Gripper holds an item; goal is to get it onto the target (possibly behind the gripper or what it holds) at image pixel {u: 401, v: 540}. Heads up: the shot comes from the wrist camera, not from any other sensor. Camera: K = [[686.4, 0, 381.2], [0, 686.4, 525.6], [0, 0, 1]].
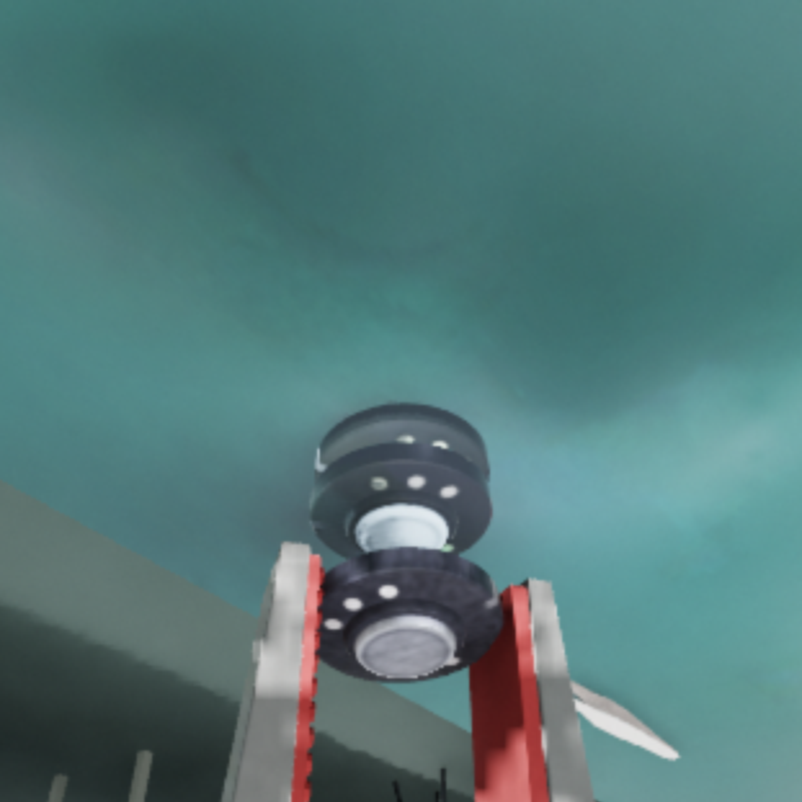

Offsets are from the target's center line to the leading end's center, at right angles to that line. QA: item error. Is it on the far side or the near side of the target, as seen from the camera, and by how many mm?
Far side, 2.9 mm
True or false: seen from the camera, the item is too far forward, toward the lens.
False
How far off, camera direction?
2.9 mm too far from the camera.
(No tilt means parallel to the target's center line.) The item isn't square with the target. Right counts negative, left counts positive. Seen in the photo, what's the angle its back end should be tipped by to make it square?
2°
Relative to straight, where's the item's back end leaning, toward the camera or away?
It's leaning toward the camera.
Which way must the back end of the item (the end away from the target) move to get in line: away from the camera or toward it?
Away from the camera
